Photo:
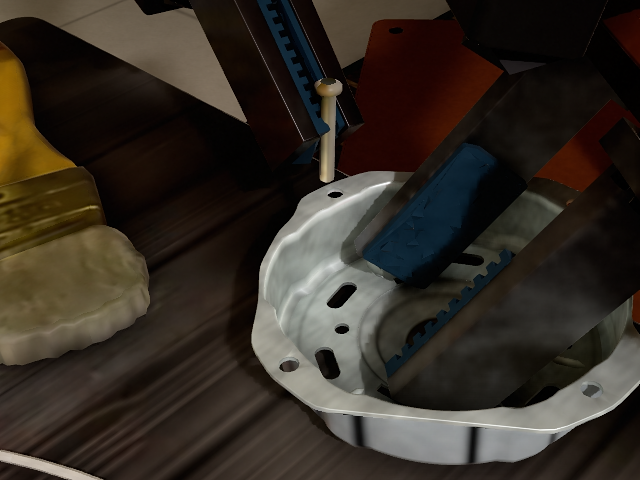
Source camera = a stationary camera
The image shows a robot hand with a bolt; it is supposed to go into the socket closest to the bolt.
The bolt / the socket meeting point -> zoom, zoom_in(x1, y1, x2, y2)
zoom_in(270, 90, 420, 240)
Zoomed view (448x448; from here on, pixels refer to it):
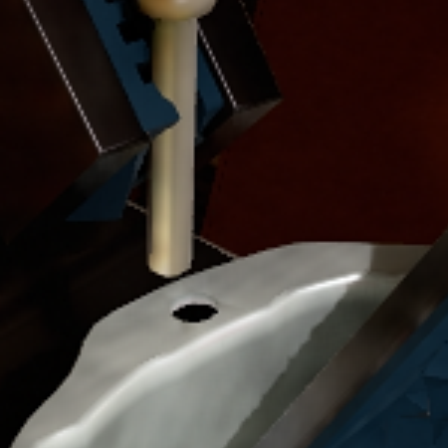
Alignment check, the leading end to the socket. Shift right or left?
Right
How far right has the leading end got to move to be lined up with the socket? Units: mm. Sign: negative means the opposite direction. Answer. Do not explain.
2.1
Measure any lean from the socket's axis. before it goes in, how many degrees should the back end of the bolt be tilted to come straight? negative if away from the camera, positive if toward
+3.1°
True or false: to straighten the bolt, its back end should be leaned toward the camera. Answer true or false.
true
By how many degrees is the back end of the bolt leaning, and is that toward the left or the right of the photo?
4.4°, toward the right.
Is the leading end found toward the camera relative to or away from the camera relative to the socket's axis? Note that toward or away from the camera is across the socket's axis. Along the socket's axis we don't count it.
Away
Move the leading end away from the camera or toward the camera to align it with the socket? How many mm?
Toward, 2.6 mm
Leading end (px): [169, 268]
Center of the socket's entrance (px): [194, 307]
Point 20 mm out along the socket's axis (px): [182, 126]
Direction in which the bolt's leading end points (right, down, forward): [-0.01, 0.81, 0.59]
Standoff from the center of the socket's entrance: 2.9 mm
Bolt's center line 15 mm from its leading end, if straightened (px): [159, 132]
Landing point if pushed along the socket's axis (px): [170, 293]
